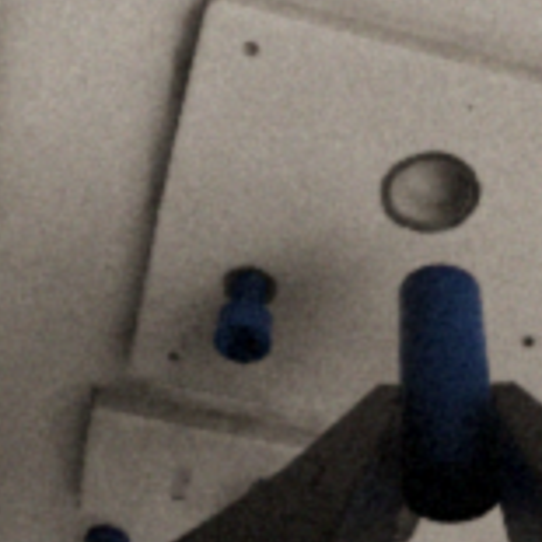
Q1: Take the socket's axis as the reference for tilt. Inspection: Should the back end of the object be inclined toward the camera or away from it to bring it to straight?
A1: The back end should be inclined 2° away from the camera.
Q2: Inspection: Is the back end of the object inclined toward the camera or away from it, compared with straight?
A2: The back end is inclined 2° toward the camera.
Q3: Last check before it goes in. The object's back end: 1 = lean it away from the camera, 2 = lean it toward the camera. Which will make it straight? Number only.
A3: 1
